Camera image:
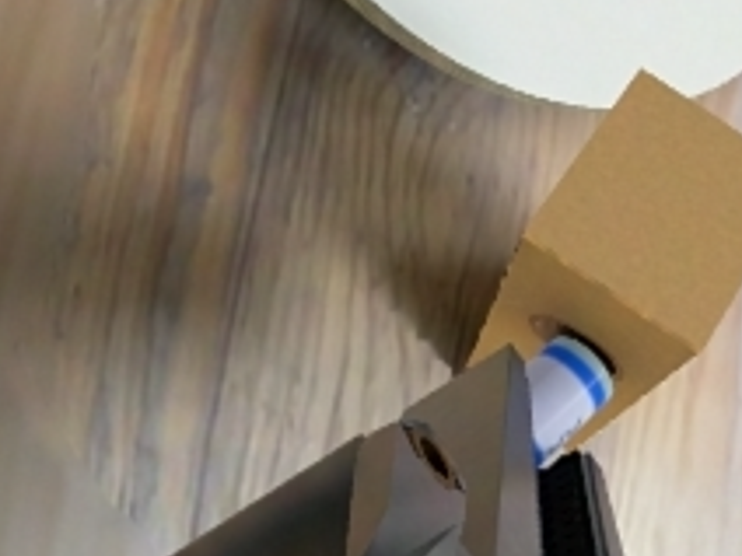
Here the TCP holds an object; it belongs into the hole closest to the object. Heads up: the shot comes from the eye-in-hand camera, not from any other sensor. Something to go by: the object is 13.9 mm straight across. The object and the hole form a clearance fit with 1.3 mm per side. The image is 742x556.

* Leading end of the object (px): (584, 366)
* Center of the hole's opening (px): (576, 348)
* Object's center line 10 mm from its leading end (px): (545, 403)
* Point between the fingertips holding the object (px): (503, 450)
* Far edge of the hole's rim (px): (568, 360)
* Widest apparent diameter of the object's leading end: 80 px
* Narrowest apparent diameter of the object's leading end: 33 px
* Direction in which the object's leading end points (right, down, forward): [0.67, -0.62, 0.41]
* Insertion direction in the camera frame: [0.53, -0.79, 0.31]
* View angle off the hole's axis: 72°
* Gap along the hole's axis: 2.9 mm
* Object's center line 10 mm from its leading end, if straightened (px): (553, 413)
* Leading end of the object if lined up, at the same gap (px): (567, 361)
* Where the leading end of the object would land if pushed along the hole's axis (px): (592, 353)

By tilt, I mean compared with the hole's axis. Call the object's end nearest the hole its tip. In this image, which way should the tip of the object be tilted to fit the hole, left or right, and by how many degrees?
Left, 12 degrees

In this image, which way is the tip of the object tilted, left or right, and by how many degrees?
Right, 12 degrees
